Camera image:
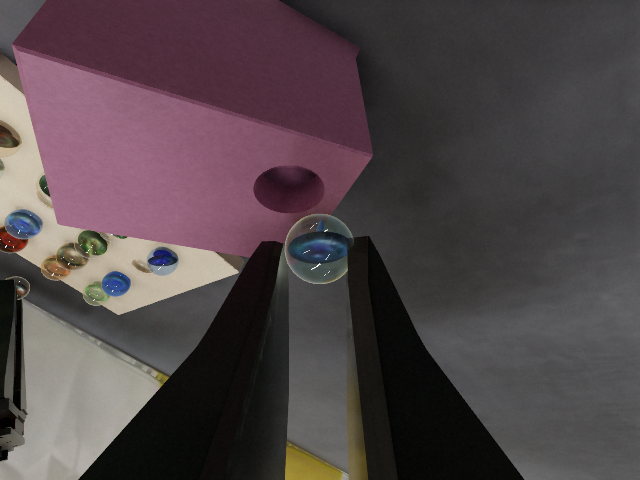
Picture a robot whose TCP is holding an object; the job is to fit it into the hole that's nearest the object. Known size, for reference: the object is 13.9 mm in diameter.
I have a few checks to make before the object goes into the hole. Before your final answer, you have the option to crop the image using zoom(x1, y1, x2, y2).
zoom(210, 120, 440, 350)
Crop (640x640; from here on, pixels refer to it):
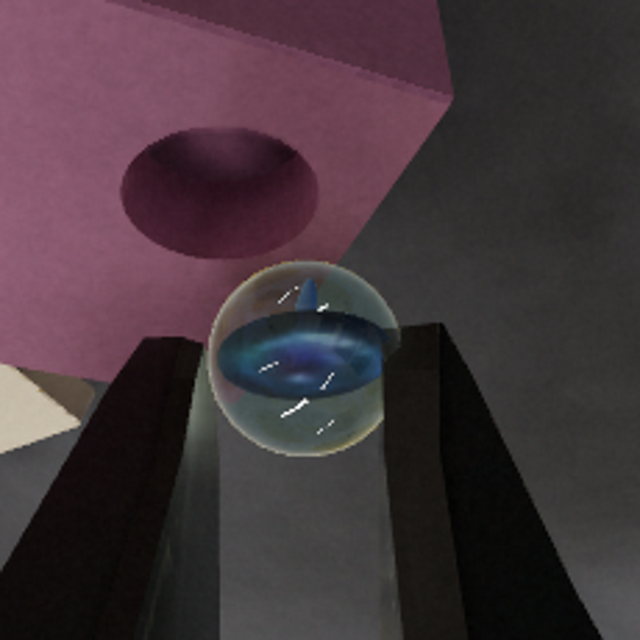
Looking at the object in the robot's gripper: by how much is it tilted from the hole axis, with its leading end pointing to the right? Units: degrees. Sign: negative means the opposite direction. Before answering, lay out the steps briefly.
Leading end at (300, 278)
10 mm back along its center line: (308, 396)
If it were straight, that would be at (306, 393)
The difference has a component of 1.4 px to the right
At about 14.38 px/mm, that's 1.4 / 14.38 = 0.1 mm
Its back end leans asin(0.1 / 10) = 1° that way, so its leading end points to the left
Answer: -1
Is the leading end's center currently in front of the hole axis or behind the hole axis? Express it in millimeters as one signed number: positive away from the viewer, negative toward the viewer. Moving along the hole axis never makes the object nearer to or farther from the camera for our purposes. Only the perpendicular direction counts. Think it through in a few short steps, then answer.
Leading end at (300, 278), hole at (220, 198)
Gap along the axis ≈ 4.4 mm
Pushed straight in, it lands at (298, 233)
Its miss has a component of 36.5 px away from the viewer
Scale that way ≈ 8.7 px/mm
Offset = 36.5 / 8.7 = 4.2 mm
Answer: 4.2
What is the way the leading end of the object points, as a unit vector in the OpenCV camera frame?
[-0.06, -0.85, 0.53]
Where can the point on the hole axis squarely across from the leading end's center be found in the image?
(220, 244)
